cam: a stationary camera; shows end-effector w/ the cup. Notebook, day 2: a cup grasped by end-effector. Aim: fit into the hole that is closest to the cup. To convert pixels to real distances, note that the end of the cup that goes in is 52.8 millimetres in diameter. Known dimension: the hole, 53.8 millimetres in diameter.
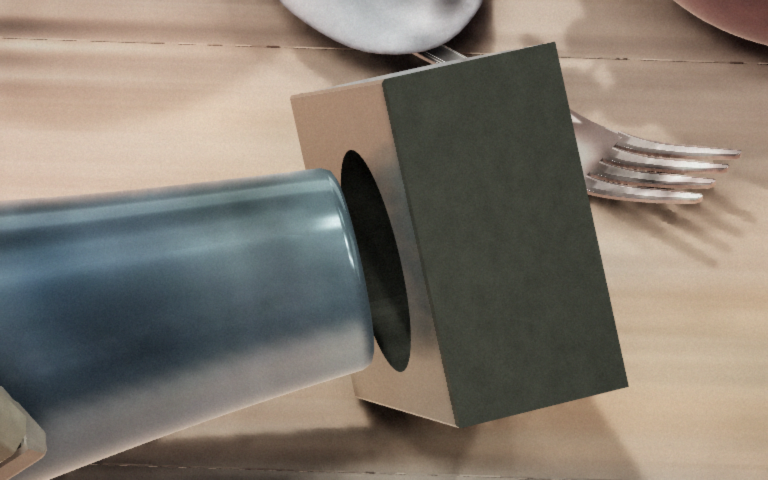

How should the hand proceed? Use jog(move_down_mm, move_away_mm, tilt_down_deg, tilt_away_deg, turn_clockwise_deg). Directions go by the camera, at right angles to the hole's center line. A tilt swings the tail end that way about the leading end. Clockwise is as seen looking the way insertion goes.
jog(-0.1, 0.2, 1, -7, 0)
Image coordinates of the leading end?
(353, 266)
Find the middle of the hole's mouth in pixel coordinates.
(374, 261)
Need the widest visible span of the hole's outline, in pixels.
228 px
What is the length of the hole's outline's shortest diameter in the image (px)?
48 px
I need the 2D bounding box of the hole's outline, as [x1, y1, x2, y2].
[340, 150, 410, 372]
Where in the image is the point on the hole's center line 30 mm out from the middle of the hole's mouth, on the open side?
(252, 289)
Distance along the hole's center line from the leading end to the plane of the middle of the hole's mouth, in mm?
5.3 mm
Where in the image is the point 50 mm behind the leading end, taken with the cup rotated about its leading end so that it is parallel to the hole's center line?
(146, 314)
